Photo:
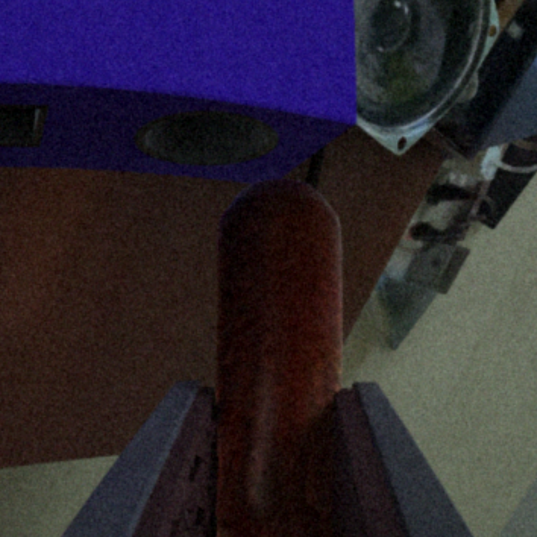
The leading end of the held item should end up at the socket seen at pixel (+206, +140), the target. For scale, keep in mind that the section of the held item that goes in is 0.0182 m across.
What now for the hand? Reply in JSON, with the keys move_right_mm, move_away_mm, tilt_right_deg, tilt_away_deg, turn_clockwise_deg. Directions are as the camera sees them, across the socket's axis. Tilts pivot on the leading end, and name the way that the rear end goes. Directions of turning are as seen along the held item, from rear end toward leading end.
{"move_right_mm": -12.1, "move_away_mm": 14.7, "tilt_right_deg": 1, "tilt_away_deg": 11, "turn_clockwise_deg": 0}
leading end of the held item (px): [280, 195]
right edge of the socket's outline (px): [267, 140]
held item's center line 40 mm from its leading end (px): [275, 453]
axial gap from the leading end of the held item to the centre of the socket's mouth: 15.6 mm
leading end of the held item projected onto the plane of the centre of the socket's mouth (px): [280, 105]
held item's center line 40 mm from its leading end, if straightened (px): [279, 456]
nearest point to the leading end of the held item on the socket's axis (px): [204, 222]
